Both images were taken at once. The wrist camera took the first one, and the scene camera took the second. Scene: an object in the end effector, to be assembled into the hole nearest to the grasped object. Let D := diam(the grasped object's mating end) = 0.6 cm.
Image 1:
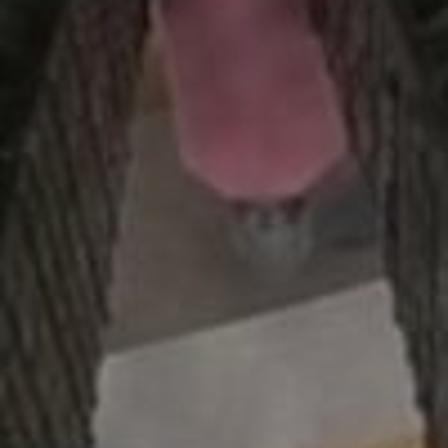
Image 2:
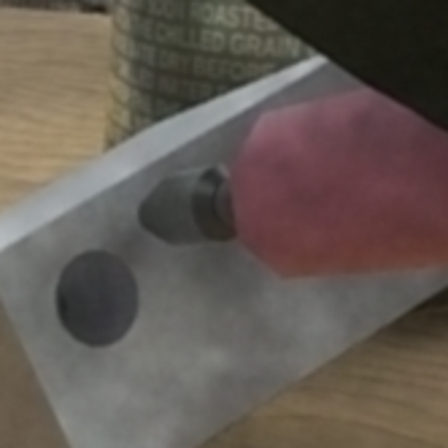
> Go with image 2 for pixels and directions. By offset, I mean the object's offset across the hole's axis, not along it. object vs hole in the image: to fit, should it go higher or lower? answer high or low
low

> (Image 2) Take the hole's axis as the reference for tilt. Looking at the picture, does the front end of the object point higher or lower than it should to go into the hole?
higher

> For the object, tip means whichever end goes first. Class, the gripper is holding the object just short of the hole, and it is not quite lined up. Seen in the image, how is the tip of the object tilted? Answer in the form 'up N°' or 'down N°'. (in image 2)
up 5.2°

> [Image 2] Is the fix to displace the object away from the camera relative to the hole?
No
